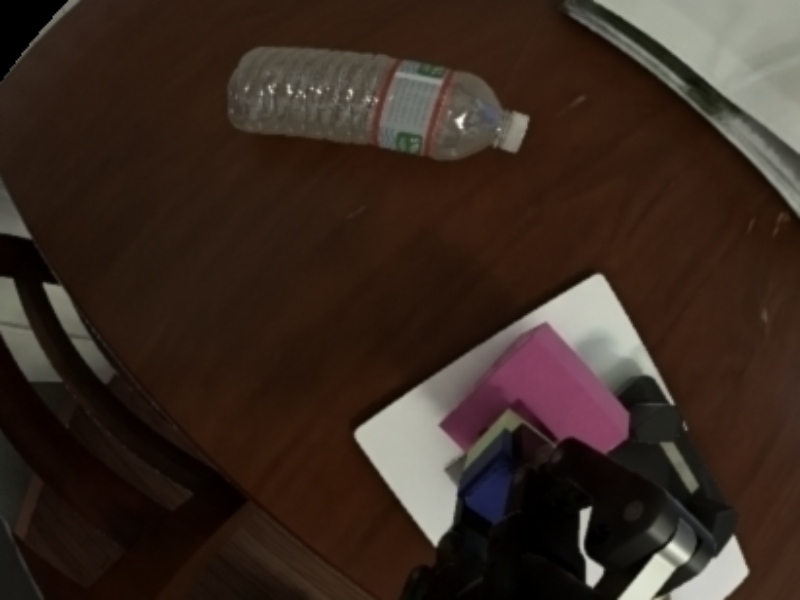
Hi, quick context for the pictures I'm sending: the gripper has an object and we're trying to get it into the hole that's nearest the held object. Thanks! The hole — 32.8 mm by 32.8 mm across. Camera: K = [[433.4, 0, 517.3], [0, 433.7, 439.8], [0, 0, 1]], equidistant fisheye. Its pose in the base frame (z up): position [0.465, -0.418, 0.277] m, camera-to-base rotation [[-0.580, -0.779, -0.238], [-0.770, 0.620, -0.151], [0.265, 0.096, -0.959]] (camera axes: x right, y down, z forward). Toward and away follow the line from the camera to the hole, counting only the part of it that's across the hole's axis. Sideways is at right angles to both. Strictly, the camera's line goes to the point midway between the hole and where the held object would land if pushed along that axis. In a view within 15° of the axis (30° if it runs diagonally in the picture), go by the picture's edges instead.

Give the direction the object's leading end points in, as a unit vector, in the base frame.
[0.14, -0.48, -0.87]
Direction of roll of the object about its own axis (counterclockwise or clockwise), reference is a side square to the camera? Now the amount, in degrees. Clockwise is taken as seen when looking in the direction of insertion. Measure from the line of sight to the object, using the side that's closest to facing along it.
clockwise, 33.5°
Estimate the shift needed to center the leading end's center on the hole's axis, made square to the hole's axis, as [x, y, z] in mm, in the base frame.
[-0.1, -0.4, 0.3]
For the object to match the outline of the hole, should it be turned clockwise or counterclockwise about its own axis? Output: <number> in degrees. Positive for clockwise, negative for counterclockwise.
+4.1
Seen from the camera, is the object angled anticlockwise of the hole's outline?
Yes
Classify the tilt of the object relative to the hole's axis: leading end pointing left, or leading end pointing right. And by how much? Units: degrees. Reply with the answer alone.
left, 11.1°
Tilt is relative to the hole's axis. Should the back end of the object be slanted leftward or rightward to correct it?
It should be slanted leftward.
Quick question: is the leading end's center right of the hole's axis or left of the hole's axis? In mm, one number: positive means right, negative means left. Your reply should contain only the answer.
-0.3
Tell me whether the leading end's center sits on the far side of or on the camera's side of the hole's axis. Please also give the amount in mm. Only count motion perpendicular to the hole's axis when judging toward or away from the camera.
far side, 0.4 mm
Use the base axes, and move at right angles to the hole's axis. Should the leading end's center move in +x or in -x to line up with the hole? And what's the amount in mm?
-x, 0.1 mm
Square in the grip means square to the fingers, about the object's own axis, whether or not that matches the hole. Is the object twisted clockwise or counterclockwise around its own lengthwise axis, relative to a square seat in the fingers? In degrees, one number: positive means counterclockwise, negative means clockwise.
+3.0
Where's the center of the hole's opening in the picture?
[518, 438]
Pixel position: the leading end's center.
[512, 448]
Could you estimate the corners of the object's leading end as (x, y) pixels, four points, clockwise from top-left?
[508, 407], [557, 446], [516, 484], [469, 450]
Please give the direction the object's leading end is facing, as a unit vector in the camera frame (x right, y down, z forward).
[0.06, -0.49, 0.87]
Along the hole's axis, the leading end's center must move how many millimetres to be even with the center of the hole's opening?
10.2 mm
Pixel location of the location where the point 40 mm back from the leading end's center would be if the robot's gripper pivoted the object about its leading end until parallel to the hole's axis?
[487, 492]
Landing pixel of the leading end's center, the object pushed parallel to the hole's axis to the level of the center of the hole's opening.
[518, 439]
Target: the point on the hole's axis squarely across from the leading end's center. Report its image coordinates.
[513, 448]
